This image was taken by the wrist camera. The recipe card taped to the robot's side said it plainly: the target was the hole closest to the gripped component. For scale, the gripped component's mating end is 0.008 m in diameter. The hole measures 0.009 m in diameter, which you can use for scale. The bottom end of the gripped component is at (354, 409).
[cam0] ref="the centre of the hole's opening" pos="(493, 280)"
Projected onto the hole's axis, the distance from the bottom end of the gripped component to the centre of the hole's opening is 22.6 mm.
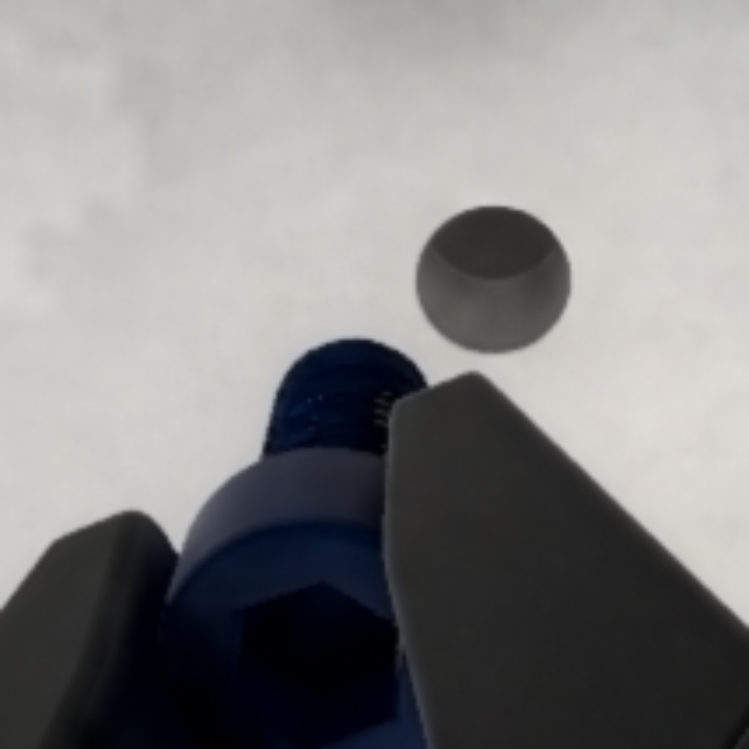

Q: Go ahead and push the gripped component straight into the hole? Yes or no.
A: No. Move the gripped component 7.0 mm right. Then push it straight in.
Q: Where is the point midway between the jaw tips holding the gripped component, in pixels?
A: (302, 557)
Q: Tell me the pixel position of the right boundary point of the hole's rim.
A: (570, 286)
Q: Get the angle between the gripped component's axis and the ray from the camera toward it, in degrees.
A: 21°
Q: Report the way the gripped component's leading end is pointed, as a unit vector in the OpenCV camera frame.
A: [0.00, -0.34, 0.94]
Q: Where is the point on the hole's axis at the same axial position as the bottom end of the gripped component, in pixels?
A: (493, 420)
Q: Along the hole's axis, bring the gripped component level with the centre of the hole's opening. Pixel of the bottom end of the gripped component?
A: (375, 270)
